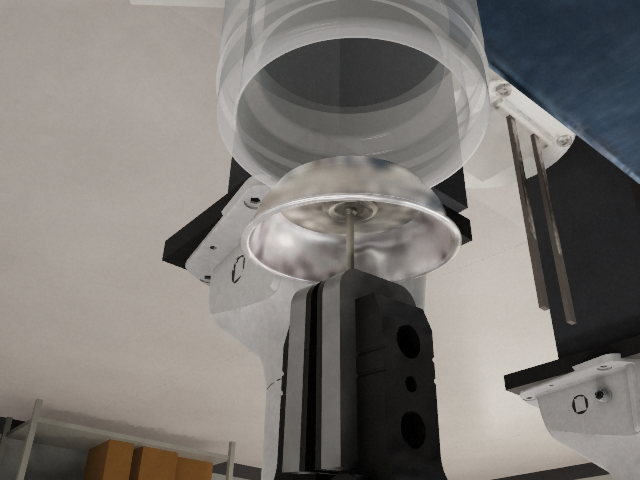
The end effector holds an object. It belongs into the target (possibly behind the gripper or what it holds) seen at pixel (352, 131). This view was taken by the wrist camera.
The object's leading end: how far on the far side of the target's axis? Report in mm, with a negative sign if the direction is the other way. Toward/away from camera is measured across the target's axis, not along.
+5.2
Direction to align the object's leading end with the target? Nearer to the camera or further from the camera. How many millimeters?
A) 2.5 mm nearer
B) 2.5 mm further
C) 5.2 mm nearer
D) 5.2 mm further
C
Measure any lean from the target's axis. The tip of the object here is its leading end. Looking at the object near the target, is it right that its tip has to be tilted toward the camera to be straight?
No
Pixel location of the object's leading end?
(350, 188)
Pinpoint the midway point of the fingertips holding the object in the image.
(354, 322)
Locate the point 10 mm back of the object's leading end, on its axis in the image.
(350, 228)
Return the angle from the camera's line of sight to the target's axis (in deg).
49
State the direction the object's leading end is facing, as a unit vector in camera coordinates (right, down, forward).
[0.02, -0.91, 0.42]
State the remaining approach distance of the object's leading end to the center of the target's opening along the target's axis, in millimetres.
12.5 mm
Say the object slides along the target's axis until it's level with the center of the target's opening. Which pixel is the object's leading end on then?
(349, 145)
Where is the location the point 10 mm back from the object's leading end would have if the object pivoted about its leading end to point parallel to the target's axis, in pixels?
(350, 226)
